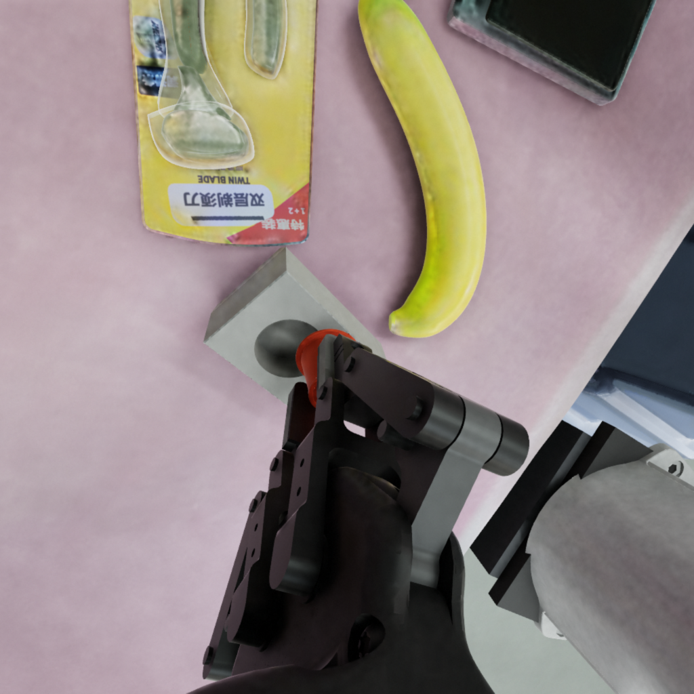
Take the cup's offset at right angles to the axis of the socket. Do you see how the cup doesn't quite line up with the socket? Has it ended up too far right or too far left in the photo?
It's ended up too far right.
